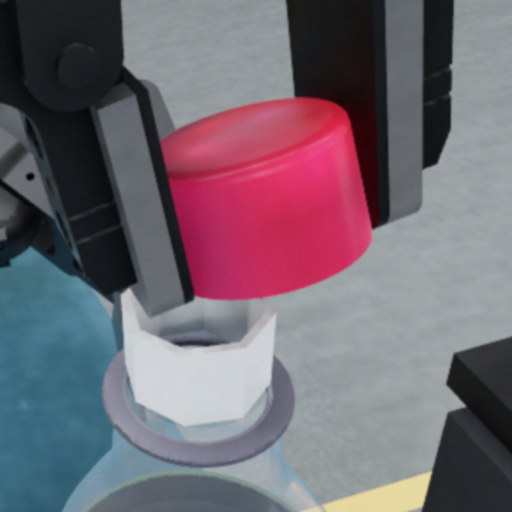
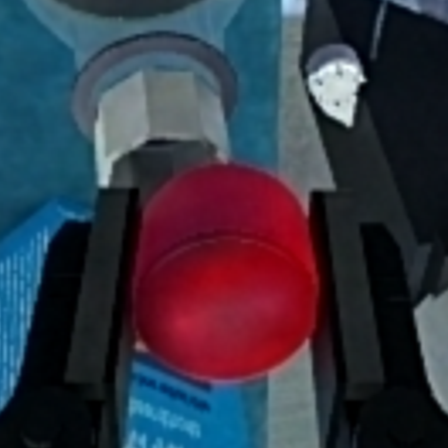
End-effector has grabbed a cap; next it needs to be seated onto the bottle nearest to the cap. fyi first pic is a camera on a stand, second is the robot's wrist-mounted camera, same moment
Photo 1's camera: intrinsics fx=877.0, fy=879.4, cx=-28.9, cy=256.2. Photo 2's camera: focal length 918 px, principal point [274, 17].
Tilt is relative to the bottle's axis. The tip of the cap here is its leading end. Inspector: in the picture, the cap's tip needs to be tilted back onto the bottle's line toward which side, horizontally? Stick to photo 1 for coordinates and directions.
Left
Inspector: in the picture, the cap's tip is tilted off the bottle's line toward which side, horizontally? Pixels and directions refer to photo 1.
Right
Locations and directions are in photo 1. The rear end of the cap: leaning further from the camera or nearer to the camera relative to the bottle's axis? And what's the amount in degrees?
13° further
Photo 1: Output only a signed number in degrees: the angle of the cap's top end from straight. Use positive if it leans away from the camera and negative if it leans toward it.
13
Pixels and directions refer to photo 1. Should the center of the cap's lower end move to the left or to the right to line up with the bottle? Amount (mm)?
10.1 mm left
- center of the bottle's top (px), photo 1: [196, 303]
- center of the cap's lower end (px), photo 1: [265, 250]
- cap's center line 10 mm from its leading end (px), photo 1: [250, 190]
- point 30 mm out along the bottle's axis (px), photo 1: [197, 144]
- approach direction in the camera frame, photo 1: [0.15, 0.78, 0.60]
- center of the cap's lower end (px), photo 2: [224, 238]
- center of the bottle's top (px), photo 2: [165, 178]
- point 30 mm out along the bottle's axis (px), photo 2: [184, 326]
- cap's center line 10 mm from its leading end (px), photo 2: [225, 274]
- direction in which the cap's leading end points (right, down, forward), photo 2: [-0.07, -0.36, 0.93]
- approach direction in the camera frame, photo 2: [-0.18, -0.63, 0.76]
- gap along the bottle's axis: 11.2 mm
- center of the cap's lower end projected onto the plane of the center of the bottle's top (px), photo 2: [215, 189]
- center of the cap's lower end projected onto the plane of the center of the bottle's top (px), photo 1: [262, 305]
